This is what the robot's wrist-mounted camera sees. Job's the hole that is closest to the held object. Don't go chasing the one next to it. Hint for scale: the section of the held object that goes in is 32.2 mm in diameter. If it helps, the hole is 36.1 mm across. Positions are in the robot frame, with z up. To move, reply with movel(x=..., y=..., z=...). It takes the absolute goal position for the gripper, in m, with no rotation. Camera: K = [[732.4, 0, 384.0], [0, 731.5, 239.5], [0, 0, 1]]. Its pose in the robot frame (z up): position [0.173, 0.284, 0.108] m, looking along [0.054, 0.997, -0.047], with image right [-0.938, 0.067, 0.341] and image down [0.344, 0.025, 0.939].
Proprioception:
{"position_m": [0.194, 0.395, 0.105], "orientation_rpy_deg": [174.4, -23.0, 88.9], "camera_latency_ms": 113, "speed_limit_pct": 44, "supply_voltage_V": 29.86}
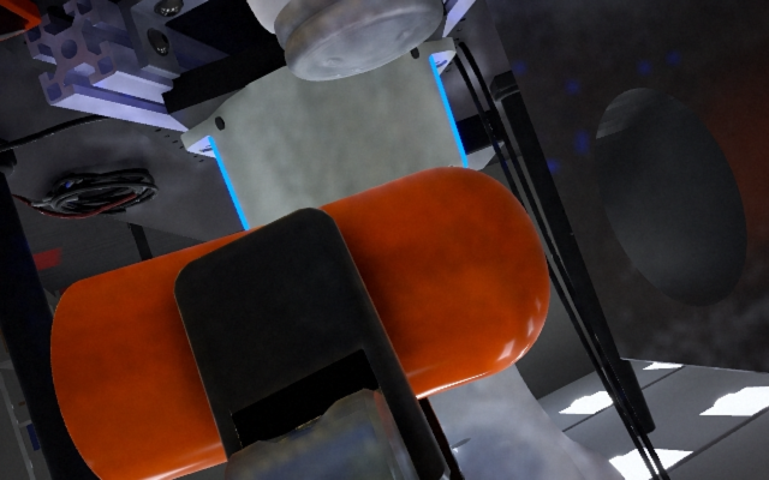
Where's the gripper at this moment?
[0.194, 0.395, 0.105]
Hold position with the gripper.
movel(x=0.194, y=0.395, z=0.105)
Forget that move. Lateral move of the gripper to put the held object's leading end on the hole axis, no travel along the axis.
movel(x=0.195, y=0.398, z=0.105)
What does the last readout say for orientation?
[174.4, -23.0, 88.9]
